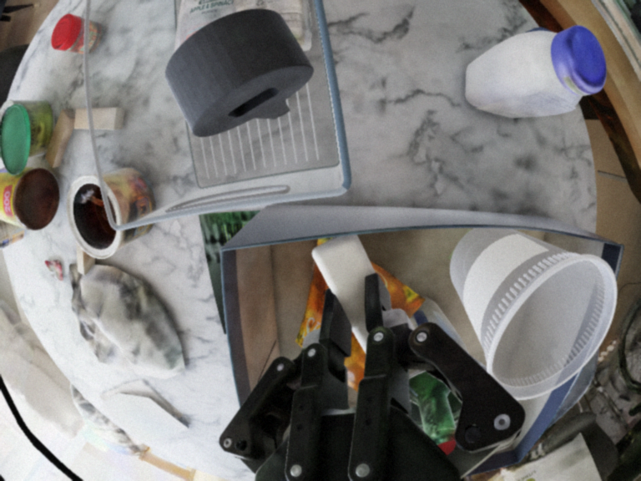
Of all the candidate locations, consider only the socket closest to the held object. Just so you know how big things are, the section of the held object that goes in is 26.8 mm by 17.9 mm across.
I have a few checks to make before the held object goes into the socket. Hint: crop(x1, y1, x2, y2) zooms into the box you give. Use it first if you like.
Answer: crop(30, 0, 410, 380)
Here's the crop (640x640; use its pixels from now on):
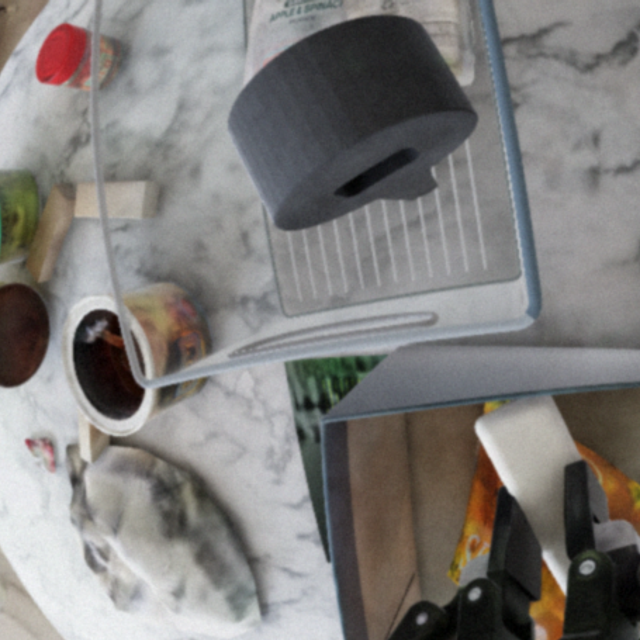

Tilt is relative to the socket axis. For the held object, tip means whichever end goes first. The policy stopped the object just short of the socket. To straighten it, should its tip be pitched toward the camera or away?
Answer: Its tip should be pitched toward the camera.

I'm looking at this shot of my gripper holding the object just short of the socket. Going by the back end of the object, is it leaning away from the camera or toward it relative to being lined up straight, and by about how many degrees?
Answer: Toward the camera, 4°

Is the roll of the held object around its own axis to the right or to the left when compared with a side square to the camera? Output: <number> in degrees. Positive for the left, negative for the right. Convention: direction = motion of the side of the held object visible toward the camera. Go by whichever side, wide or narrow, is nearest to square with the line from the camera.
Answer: -7

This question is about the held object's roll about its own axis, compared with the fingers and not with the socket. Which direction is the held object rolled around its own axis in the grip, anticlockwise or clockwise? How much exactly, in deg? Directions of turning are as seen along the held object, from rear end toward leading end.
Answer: Clockwise, 28°

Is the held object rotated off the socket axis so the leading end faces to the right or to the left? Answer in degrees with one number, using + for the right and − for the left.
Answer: +1

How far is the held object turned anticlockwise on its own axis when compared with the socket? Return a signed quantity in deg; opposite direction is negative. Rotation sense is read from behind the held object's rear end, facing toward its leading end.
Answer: -17

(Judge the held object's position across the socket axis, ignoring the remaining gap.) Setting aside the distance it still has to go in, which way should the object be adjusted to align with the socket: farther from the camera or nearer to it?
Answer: Farther
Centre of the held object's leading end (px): (508, 404)
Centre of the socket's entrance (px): (377, 173)
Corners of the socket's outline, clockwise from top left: (329, 193), (408, 144), (422, 155), (351, 198)
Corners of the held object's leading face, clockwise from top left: (471, 418), (534, 384), (547, 389), (478, 427)
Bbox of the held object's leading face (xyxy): [471, 384, 547, 427]
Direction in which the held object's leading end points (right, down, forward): [-0.45, -0.87, -0.20]
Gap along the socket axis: 90.2 mm
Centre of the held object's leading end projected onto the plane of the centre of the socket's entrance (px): (373, 158)
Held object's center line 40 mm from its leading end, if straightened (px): (558, 499)
